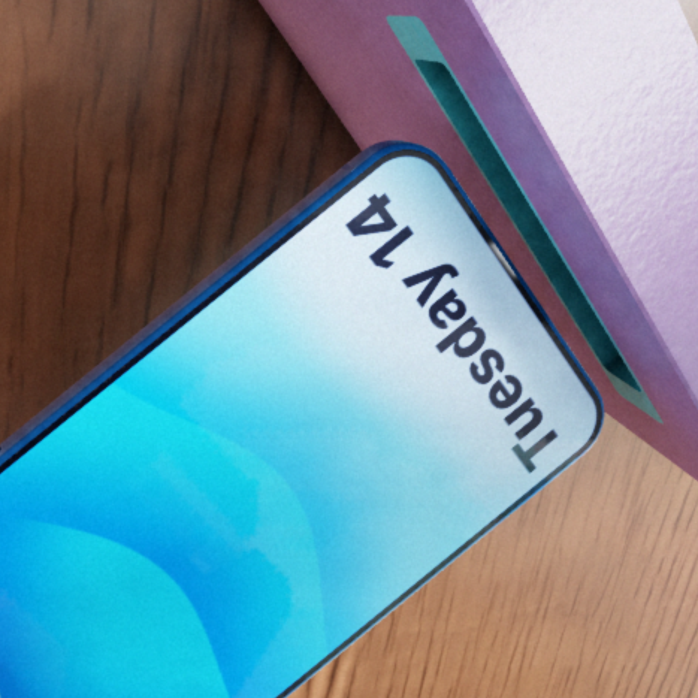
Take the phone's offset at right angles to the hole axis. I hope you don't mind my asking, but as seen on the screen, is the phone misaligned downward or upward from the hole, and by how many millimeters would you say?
Downward, 4.0 mm
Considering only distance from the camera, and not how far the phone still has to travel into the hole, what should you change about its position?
Move it closer to the camera
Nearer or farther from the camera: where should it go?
nearer
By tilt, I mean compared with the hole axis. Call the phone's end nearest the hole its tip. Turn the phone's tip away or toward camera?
toward
